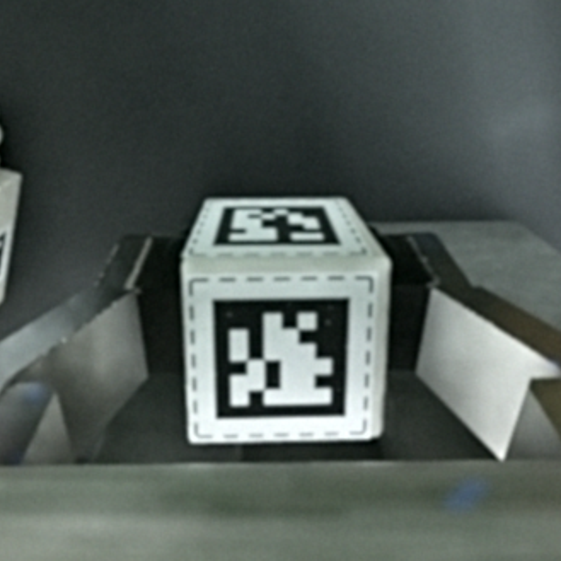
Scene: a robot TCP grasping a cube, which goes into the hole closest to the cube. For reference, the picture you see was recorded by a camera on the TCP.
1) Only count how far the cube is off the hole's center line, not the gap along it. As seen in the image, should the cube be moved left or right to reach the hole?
Right
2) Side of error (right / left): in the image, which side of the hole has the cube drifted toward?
Left
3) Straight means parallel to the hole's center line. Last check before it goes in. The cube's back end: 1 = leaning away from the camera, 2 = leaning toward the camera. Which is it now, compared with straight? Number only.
1
